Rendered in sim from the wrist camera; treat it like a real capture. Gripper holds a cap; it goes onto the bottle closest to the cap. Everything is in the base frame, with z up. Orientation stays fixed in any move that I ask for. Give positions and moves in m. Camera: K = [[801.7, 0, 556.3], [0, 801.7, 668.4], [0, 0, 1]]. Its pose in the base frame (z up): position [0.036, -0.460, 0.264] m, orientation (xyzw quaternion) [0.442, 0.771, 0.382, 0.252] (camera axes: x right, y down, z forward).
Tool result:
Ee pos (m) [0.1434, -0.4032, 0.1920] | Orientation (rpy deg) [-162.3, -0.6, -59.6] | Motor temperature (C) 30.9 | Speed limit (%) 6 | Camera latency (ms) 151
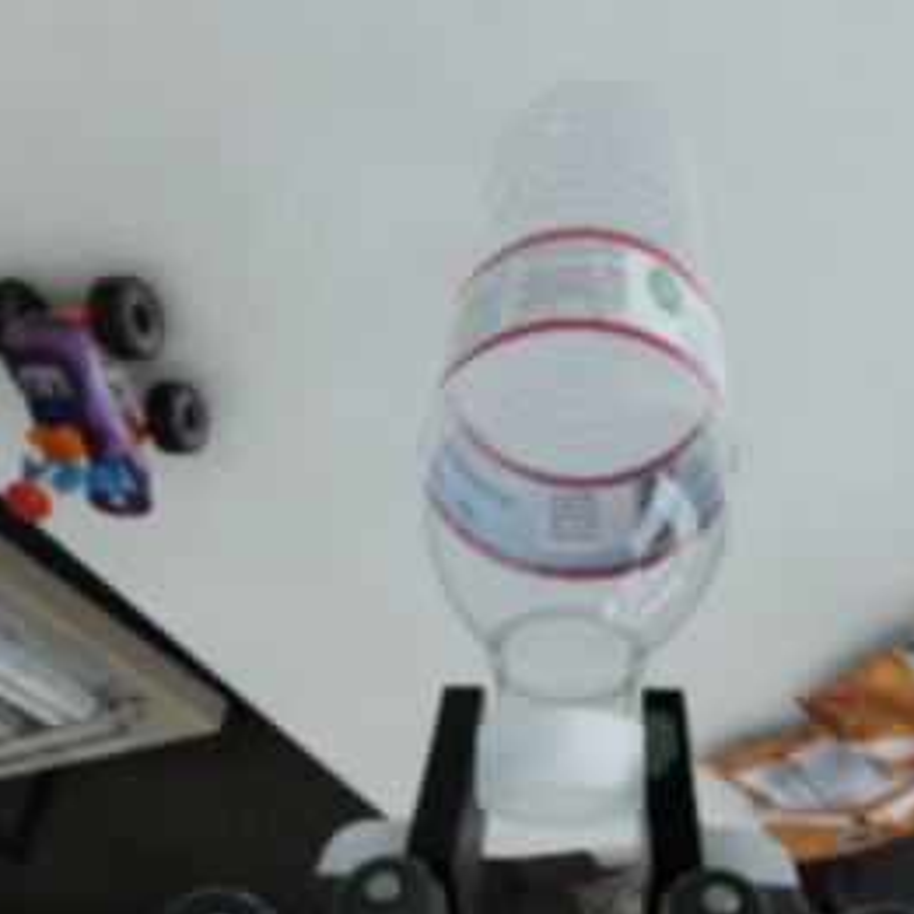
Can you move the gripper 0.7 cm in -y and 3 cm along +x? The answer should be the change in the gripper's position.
[0.0300, -0.0070, 0.0000]
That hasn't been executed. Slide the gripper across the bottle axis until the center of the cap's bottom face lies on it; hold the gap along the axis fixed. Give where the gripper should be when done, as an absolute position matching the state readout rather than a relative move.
[0.1414, -0.4044, 0.1920]
